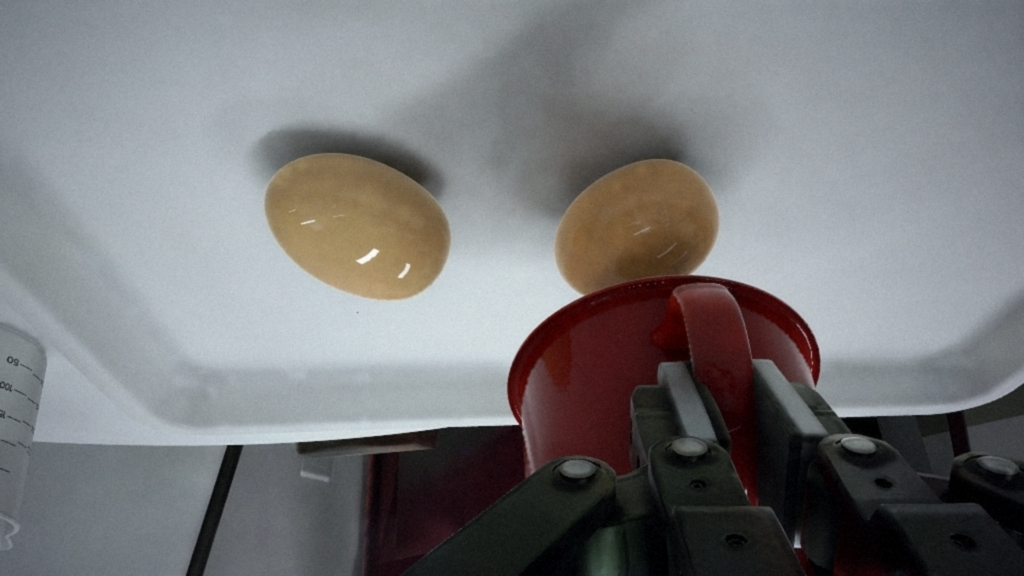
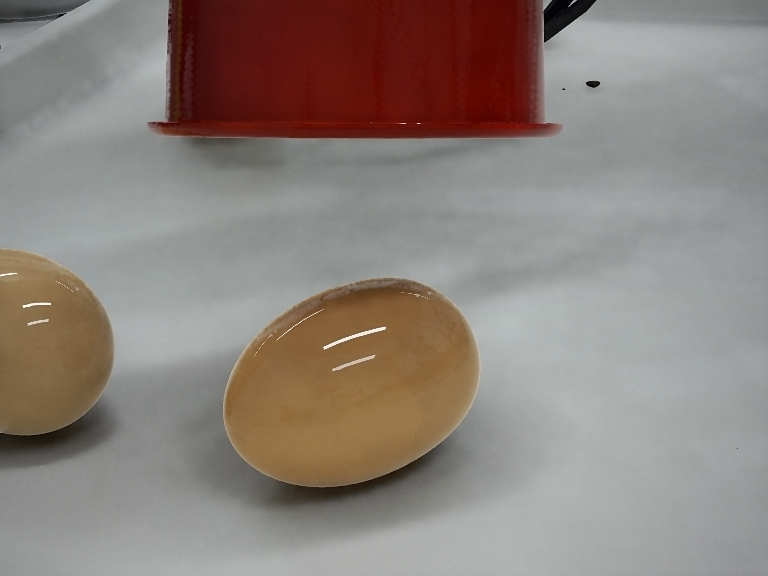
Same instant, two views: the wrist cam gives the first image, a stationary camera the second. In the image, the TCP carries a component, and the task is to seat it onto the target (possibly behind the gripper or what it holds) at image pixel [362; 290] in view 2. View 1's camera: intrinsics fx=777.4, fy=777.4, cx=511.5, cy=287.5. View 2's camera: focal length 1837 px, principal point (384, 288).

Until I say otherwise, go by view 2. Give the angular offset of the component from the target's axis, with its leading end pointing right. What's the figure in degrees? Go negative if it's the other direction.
-3
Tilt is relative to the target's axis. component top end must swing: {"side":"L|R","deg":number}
{"side":"L","deg":3}
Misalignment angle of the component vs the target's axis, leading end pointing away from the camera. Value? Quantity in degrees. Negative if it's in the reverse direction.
-16
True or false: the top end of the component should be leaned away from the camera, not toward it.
False
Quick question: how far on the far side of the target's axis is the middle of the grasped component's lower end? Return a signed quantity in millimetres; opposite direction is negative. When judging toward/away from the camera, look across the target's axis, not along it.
4.1
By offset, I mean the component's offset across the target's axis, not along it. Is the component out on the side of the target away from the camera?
Yes
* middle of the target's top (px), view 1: (647, 285)
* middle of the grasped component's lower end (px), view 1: (658, 379)
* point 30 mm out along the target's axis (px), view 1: (658, 369)
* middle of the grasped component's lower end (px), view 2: (354, 138)
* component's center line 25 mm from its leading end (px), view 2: (355, 25)
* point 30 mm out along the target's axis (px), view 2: (356, 164)
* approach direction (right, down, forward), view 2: [0.04, 0.93, 0.37]
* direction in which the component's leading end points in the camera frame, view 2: [-0.01, 0.99, 0.10]
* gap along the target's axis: 34.9 mm
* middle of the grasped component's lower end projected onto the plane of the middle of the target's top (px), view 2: (360, 283)
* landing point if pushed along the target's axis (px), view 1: (644, 280)
